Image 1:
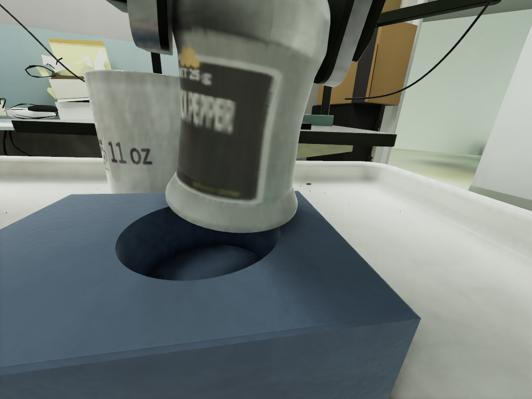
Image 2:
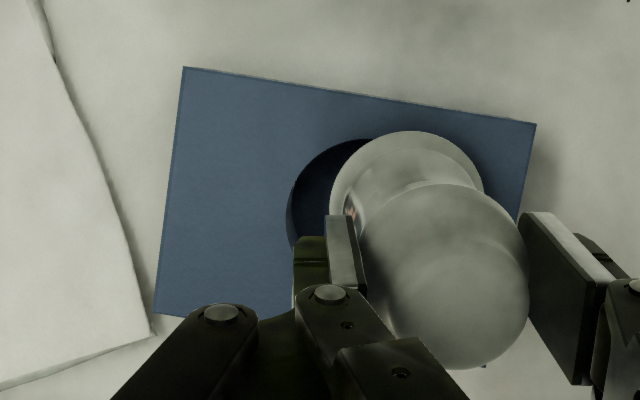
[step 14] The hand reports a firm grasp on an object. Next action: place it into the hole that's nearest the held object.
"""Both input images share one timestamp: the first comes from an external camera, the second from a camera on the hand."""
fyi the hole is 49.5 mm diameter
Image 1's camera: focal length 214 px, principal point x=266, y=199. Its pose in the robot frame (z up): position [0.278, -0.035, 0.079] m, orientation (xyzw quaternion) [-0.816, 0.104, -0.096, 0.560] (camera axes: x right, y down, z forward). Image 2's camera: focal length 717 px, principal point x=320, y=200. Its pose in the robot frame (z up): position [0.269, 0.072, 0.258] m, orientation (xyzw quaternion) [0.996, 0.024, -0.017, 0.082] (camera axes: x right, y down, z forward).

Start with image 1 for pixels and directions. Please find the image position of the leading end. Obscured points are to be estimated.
x=234, y=196
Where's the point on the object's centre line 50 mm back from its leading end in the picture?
x=253, y=22
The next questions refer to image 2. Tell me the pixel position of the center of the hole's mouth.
x=367, y=220
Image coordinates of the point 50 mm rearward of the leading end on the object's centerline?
x=441, y=273
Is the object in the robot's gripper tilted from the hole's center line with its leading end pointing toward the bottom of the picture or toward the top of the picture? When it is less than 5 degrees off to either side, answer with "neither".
Up
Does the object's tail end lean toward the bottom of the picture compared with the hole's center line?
Yes
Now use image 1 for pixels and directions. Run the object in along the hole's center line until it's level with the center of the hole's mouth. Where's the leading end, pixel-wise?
x=234, y=216
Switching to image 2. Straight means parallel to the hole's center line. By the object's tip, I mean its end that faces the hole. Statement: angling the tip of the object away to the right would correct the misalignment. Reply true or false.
true
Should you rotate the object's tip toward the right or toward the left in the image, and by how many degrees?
Toward the right, 5°
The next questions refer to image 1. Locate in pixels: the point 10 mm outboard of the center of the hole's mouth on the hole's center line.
x=203, y=199
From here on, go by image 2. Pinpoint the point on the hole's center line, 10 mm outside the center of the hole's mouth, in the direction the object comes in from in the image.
x=368, y=227
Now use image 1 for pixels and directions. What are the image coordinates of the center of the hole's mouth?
x=205, y=227
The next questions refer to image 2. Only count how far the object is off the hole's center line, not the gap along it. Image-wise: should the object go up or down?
Down
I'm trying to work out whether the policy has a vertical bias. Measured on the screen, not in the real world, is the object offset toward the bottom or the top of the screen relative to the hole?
Top
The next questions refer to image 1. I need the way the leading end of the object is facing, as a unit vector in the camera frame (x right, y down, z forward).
[-0.16, 0.88, 0.44]
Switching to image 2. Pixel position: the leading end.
x=406, y=206
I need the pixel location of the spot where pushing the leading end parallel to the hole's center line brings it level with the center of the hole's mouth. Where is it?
x=404, y=201
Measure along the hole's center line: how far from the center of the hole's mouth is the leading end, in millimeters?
7.9 mm
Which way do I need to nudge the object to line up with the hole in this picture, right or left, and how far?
Left, 11.0 mm
